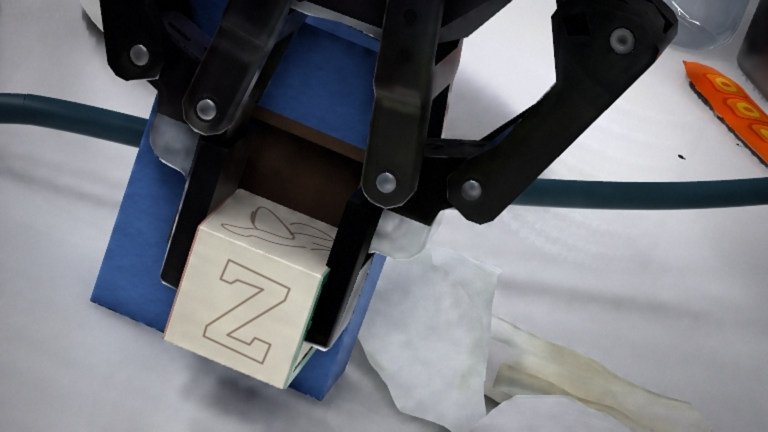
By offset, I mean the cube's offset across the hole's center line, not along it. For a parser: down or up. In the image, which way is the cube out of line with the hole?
down
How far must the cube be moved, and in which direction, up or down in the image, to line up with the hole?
14 mm up
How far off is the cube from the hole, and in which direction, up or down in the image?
14 mm down
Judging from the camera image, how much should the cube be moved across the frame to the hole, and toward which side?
3 mm toward the left
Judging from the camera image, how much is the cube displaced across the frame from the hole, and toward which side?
3 mm toward the right
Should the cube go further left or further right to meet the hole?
left
